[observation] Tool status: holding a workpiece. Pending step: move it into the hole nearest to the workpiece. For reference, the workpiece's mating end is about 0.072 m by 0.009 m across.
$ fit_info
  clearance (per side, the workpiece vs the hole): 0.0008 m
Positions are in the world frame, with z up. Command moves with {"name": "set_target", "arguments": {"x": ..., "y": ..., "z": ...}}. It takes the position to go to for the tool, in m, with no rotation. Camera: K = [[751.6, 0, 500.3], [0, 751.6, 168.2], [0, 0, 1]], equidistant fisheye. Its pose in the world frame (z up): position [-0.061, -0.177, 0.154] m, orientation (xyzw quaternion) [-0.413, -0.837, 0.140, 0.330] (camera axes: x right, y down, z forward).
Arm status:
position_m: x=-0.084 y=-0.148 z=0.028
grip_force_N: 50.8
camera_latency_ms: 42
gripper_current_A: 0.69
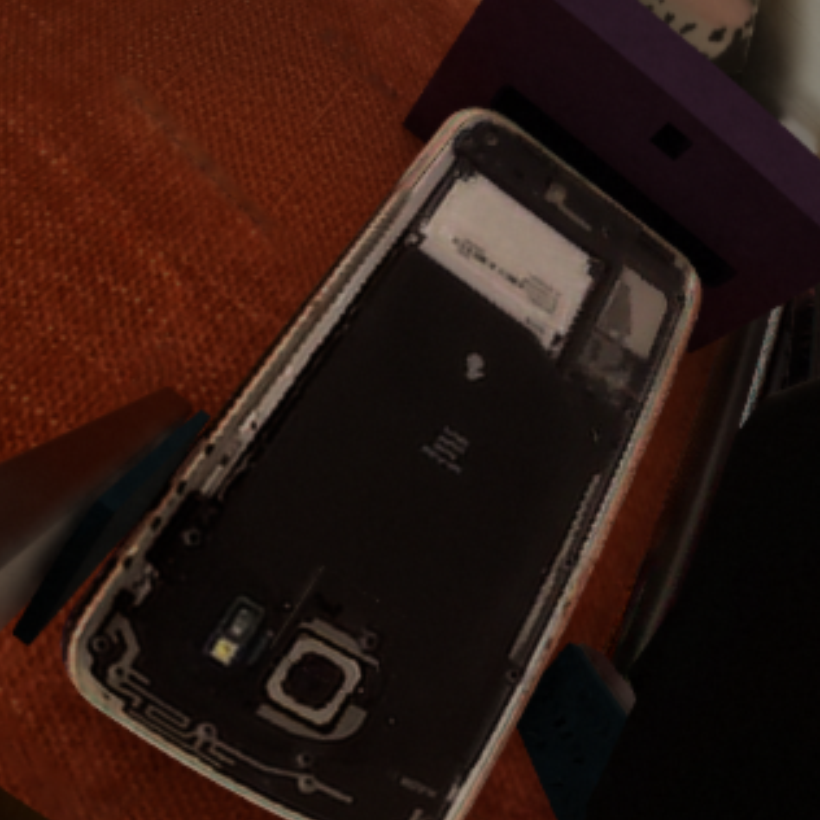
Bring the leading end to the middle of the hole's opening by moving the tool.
{"name": "set_target", "arguments": {"x": -0.091, "y": -0.142, "z": 0.027}}
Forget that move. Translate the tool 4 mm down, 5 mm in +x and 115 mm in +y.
{"name": "set_target", "arguments": {"x": -0.079, "y": -0.033, "z": 0.024}}
